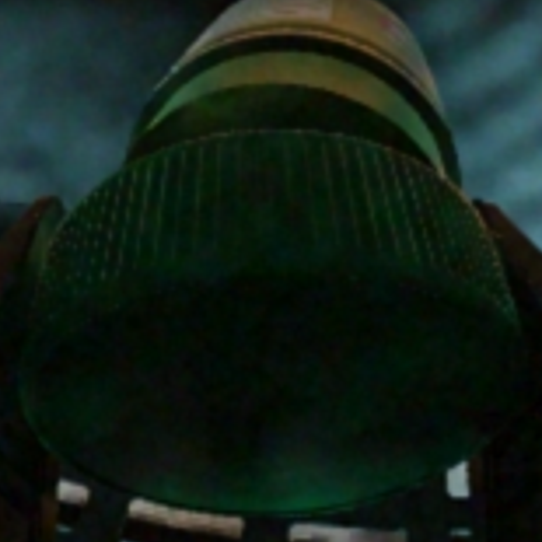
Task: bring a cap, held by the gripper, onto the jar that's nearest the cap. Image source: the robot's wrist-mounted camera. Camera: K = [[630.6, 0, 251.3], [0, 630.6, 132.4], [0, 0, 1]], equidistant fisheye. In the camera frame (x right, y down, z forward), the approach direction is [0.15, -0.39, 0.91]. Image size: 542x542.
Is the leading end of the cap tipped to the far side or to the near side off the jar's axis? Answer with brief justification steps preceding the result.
Leading end at (270, 315)
20 mm back along its center line: (275, 434)
If it were straight, that would be at (248, 415)
The difference has a component of 17.8 px to the far side
At about 4.97 px/mm, that's 17.8 / 4.97 = 3.6 mm
Its rear end leans asin(3.6 / 20) = 10° that way, so its leading end points to the near side
Answer: Near side
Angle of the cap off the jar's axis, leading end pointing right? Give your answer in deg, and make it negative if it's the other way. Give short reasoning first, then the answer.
Leading end at (270, 315)
20 mm back along its center line: (275, 434)
If it were straight, that would be at (248, 415)
The difference has a component of 31.3 px right
At about 7.98 px/mm, that's 31.3 / 7.98 = 3.9 mm
Its rear end leans asin(3.9 / 20) = 11° that way, so its leading end points left
Answer: -11
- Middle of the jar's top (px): (279, 254)
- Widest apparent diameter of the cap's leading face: 449 px
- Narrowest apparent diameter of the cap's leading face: 294 px
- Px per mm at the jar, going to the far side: 4.9
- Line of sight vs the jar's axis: 35 degrees
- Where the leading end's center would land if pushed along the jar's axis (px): (281, 258)
